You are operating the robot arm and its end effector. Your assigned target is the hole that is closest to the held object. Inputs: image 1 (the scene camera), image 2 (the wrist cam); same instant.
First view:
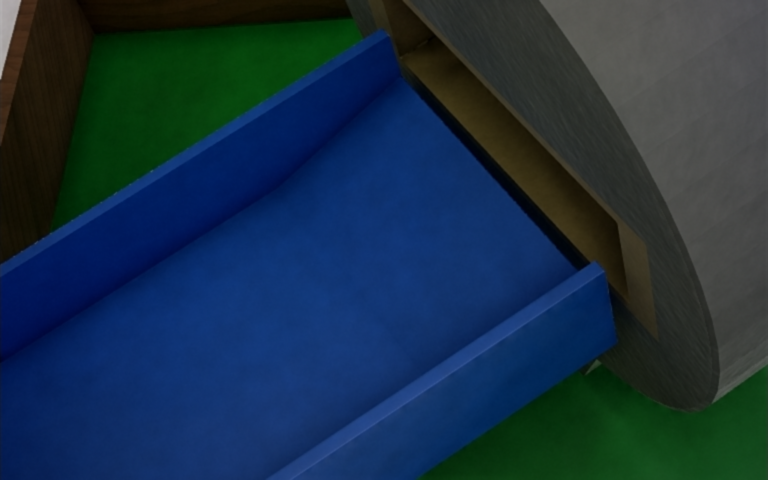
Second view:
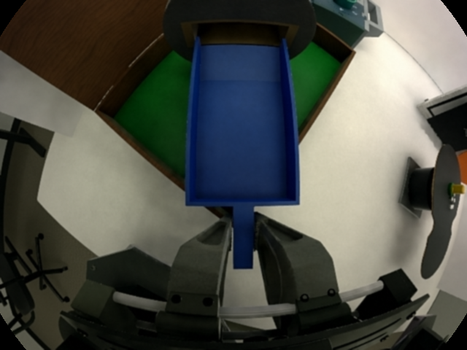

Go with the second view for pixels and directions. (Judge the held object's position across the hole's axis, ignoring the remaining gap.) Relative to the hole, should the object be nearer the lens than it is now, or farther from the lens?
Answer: Nearer
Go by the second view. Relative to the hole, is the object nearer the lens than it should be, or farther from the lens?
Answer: Farther
